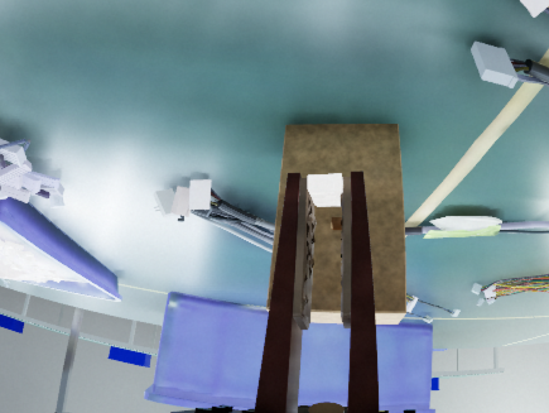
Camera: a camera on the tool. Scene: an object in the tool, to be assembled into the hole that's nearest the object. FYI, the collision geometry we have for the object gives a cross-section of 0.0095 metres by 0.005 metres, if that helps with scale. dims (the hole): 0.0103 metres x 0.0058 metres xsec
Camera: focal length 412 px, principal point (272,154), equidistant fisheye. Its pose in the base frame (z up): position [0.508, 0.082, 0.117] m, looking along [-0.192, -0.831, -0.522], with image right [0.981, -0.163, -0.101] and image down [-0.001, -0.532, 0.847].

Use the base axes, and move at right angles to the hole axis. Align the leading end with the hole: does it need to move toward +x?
yes
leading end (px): (329,199)
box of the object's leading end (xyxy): [314, 190, 344, 207]
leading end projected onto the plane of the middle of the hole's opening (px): (333,242)
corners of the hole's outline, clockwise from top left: (331,217), (356,217), (355,230), (330,230)
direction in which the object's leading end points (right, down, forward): [0.19, 0.33, 0.93]
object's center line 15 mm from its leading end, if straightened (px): (326,176)

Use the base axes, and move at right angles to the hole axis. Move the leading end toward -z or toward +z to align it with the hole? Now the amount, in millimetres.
8 mm -z
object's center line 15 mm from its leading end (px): (326,187)
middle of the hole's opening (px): (343,223)

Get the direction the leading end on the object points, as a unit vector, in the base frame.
[0.01, -0.97, -0.22]

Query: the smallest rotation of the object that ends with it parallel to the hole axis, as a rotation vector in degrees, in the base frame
[-13, 0, -1]

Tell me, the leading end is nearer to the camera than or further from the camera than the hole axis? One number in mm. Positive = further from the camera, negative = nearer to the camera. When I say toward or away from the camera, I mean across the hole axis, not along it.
-8

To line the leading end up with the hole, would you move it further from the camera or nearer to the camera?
further

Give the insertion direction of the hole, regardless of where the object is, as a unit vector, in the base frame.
[0.00, -1.00, 0.00]
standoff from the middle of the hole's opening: 41 mm
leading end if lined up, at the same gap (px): (342,175)

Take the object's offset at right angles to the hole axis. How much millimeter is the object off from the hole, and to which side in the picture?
5 mm to the left

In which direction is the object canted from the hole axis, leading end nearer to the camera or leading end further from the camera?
further

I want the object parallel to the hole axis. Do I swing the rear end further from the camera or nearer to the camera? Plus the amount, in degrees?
13° further
